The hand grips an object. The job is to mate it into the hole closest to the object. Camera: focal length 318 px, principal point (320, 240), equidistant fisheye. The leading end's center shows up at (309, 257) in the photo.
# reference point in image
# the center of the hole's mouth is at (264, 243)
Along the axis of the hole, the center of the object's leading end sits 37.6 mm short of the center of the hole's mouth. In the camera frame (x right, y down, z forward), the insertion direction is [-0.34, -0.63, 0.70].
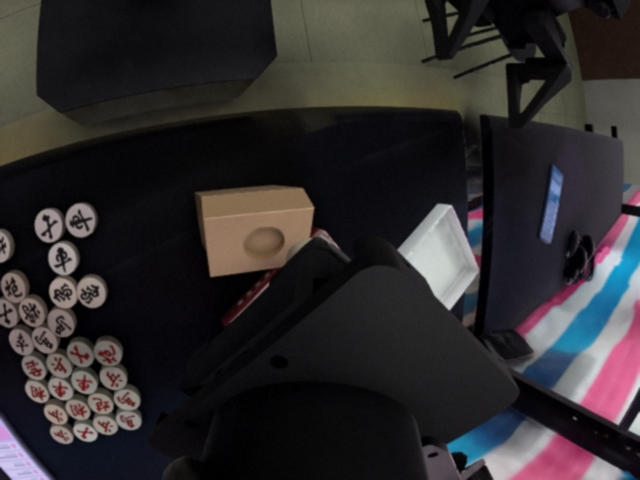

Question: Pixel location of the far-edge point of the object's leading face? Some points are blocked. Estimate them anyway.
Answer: (315, 275)
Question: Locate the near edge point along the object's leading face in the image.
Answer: (303, 238)
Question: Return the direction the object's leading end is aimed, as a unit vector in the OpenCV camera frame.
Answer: [-0.18, -0.55, 0.81]
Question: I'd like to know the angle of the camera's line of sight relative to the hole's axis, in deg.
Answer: 42°
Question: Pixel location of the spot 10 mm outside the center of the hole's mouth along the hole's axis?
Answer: (267, 254)
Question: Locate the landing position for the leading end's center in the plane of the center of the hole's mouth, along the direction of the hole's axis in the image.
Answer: (290, 217)
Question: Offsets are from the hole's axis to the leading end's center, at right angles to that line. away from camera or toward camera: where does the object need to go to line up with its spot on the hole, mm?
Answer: away from camera, 12.5 mm
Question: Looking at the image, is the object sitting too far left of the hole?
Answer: No
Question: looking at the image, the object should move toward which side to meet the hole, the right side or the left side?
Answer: the left side
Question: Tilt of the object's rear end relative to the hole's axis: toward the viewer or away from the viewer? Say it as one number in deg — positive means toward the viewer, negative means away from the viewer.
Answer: 9
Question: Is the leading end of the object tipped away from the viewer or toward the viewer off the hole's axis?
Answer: Away
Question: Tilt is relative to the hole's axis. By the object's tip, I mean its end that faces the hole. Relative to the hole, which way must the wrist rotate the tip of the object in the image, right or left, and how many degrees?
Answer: Left, 7 degrees
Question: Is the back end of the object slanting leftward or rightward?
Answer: It slants leftward.
